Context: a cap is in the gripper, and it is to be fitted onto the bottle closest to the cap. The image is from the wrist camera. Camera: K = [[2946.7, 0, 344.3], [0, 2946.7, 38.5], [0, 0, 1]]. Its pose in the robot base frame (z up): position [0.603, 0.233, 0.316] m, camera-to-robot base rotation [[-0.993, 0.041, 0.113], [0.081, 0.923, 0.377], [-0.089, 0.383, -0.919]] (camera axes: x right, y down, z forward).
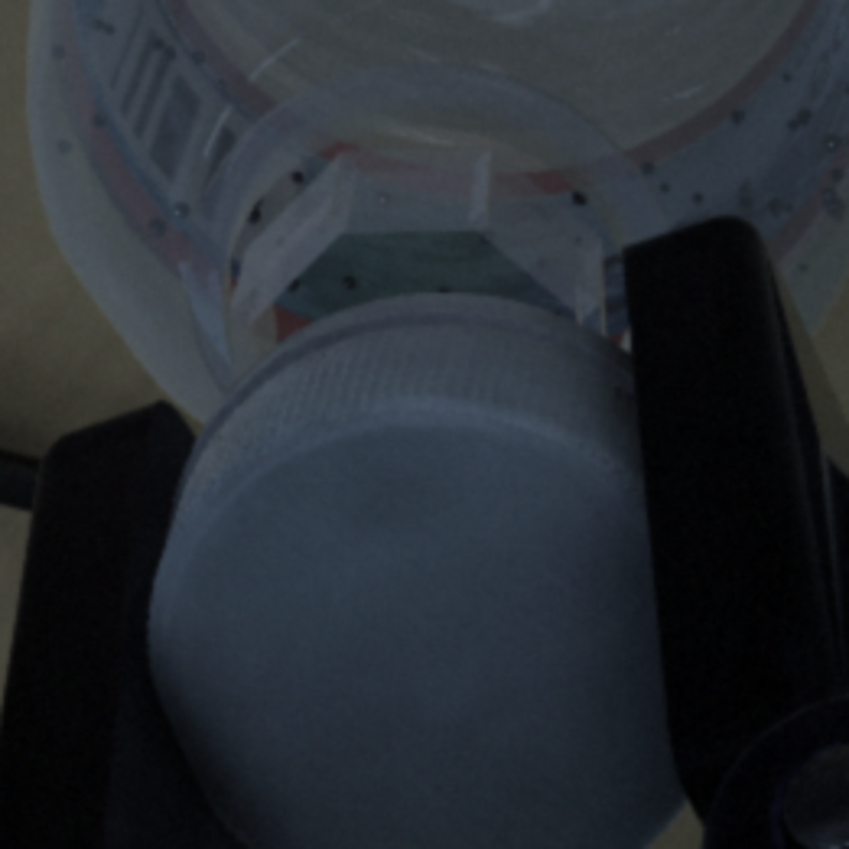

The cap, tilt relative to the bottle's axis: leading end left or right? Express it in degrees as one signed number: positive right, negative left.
2.9
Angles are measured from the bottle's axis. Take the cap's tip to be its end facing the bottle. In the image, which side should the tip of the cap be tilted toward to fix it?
Left
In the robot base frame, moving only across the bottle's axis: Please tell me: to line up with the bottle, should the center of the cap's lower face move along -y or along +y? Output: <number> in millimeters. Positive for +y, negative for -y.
3.8
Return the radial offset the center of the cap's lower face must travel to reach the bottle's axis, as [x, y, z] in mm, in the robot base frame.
[3.9, 3.8, 0.0]
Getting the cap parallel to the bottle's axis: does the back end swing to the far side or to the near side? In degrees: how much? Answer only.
5.9° to the far side
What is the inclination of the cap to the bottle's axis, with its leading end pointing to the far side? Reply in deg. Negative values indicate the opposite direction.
5.9
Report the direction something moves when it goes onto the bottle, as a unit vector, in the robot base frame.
[0.00, 0.00, -1.00]
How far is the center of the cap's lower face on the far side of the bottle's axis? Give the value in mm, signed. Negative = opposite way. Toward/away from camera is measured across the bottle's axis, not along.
-4.4
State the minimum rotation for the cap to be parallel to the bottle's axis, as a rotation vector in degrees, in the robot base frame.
[-6, -2, 0]
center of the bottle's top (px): (418, 376)
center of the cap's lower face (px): (456, 557)
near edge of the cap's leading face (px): (489, 293)
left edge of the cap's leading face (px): (176, 515)
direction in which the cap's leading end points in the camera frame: [0.13, -0.28, 0.95]
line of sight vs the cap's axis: 26.8°
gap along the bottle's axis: 25.7 mm
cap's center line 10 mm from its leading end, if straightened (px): (444, 672)
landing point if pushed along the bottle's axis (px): (479, 317)
